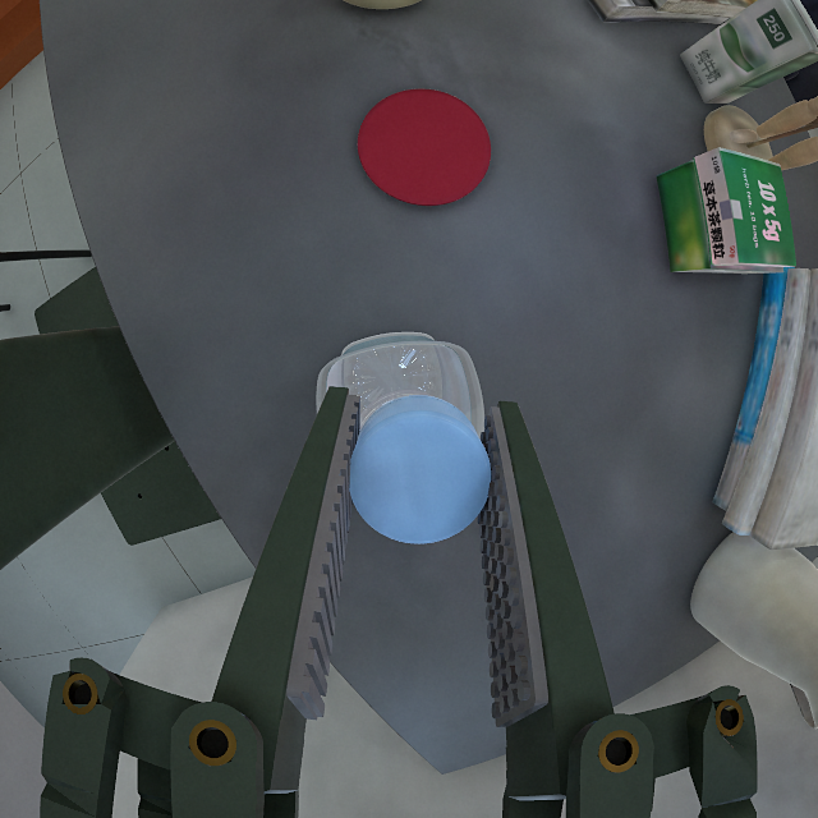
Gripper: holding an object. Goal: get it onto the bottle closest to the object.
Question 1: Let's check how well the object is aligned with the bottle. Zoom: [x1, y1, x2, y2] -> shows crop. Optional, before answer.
[270, 310, 530, 570]
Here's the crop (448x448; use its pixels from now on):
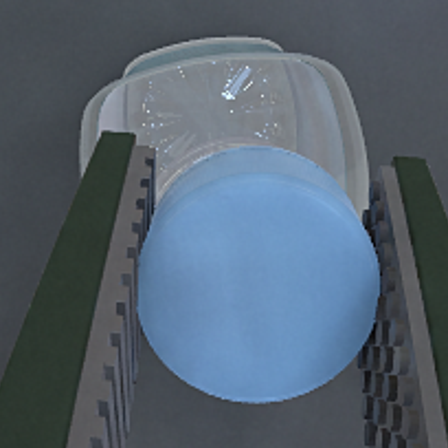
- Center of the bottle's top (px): (236, 233)
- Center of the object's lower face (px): (254, 250)
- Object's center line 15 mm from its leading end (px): (257, 287)
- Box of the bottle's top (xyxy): [139, 137, 331, 321]
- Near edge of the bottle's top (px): (213, 139)
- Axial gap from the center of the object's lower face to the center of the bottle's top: 20 mm
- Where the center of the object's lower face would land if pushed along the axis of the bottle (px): (244, 214)
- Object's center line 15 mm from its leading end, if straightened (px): (264, 288)

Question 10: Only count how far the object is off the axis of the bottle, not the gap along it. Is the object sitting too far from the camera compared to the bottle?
No

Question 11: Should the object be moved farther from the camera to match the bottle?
Yes

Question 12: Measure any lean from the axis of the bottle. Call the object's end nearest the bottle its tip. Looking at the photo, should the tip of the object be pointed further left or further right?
It should be pointed further left.

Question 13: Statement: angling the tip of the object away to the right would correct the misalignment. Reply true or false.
false
